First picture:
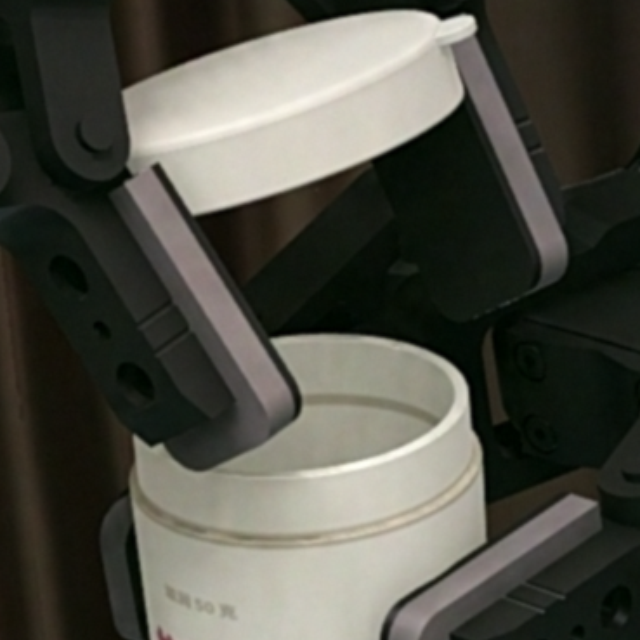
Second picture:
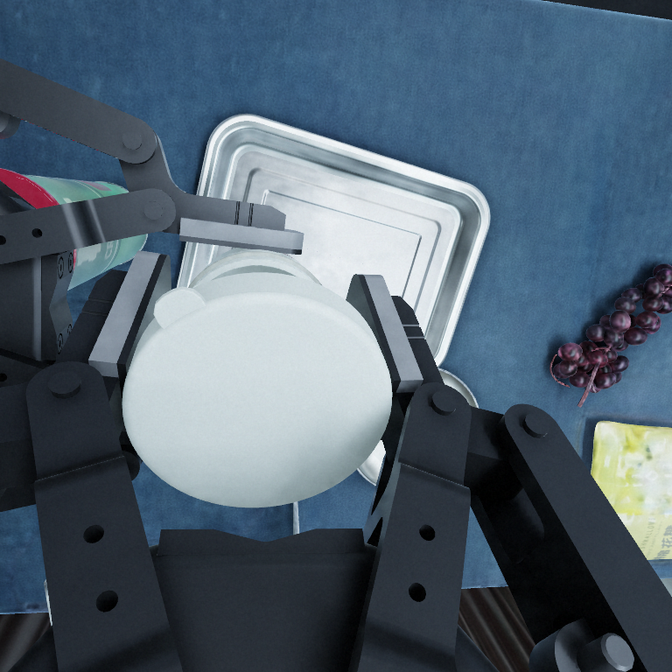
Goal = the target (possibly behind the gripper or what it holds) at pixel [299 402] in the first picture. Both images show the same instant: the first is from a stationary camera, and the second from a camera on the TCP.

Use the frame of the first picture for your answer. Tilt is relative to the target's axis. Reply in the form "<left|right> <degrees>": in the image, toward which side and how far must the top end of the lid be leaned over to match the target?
right 12

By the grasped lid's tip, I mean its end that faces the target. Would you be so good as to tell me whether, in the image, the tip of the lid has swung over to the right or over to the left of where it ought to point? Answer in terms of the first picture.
It has swung 12° over to the right.

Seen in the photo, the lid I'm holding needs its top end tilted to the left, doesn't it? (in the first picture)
No

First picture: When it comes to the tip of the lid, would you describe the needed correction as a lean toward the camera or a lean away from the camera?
Away

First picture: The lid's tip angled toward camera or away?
toward

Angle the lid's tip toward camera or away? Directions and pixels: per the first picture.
away
